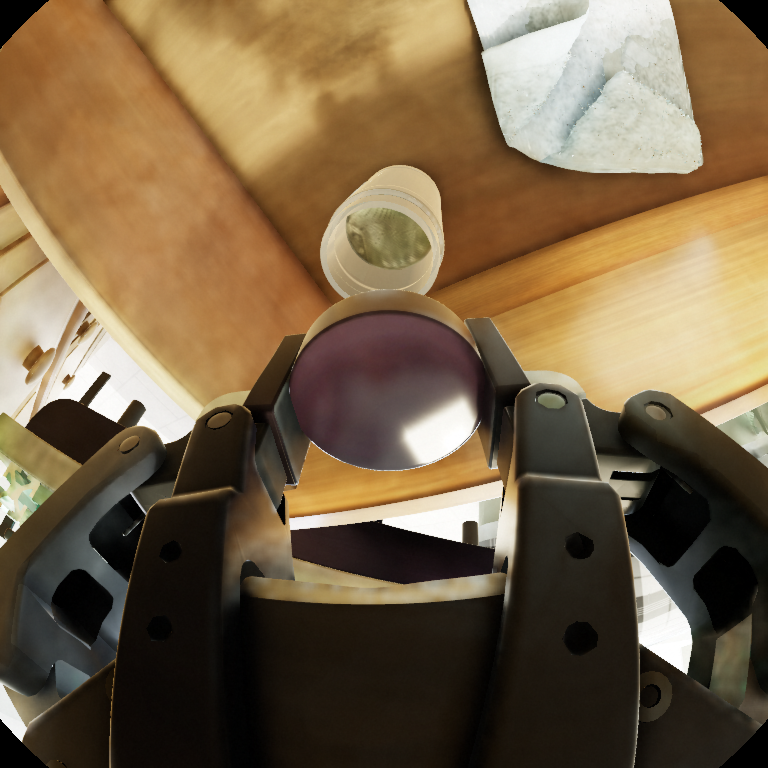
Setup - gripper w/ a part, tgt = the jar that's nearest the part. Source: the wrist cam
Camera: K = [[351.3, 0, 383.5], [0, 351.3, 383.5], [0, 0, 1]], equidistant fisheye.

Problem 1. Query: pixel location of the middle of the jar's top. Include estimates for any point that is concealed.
(378, 259)
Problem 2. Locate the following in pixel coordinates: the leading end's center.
(388, 374)
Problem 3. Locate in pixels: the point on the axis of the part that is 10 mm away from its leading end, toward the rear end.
(388, 400)
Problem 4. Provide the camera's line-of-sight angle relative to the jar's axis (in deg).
23
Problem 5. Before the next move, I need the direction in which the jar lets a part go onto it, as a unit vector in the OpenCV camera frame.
[0.11, -0.67, 0.73]
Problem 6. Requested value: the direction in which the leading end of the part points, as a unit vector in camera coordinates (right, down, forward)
[0.02, -0.58, 0.81]
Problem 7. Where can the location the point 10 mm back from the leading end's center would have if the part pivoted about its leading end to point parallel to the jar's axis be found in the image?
(384, 404)
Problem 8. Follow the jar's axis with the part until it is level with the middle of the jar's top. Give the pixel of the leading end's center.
(401, 296)
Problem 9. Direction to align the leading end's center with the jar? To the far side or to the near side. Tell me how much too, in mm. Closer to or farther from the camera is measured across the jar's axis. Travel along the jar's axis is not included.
11.5 mm to the near side
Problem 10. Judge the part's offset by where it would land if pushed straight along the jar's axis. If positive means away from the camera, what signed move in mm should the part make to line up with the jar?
-11.5 mm
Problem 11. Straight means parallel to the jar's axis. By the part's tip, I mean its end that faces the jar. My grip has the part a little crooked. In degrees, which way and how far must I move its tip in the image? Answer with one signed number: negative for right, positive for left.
-4°
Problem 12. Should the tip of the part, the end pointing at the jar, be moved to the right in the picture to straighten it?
Yes
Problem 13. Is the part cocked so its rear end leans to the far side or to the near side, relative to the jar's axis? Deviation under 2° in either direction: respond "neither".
Near side
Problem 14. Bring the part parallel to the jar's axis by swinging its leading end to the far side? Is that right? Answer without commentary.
No
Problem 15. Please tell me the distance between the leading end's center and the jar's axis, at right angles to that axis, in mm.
15.1
